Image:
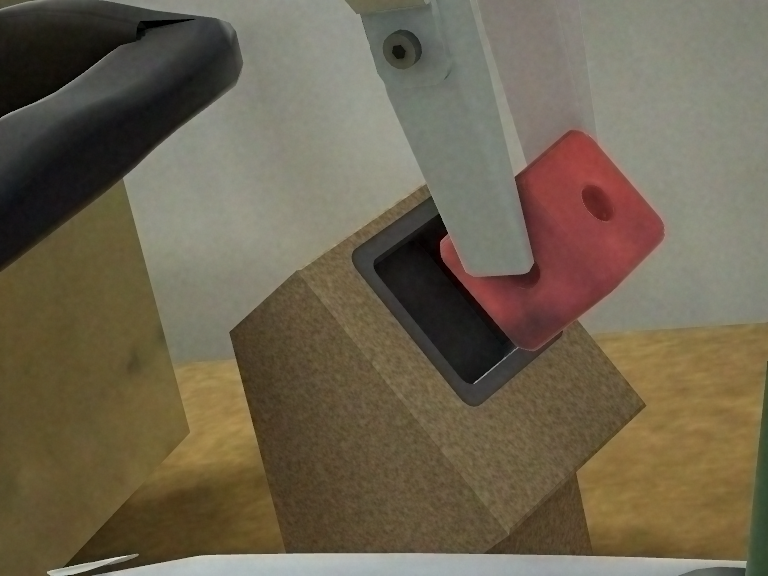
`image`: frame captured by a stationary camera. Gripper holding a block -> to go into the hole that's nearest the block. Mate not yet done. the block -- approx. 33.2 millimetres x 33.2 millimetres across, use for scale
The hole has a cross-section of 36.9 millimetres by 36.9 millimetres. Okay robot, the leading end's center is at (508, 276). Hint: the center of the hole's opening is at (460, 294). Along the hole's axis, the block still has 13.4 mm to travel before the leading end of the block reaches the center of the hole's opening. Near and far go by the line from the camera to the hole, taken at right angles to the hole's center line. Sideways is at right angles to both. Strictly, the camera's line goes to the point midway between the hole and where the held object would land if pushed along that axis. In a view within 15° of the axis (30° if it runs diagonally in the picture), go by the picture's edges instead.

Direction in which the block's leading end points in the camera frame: [-0.58, 0.50, 0.65]
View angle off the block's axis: 52 degrees
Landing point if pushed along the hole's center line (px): (474, 304)
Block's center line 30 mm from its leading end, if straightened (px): (588, 210)
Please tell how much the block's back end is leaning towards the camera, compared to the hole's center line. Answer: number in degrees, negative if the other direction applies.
-1
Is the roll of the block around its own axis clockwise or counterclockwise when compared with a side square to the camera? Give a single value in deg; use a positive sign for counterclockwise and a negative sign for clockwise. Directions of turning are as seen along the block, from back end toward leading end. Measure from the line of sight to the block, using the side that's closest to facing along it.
2
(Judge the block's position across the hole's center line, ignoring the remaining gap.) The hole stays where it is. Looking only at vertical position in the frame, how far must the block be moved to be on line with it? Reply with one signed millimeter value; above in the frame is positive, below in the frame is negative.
+4.0 mm
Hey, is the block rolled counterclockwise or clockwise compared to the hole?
Counterclockwise
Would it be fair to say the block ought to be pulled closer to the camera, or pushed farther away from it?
pulled
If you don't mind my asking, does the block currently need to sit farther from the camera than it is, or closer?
closer
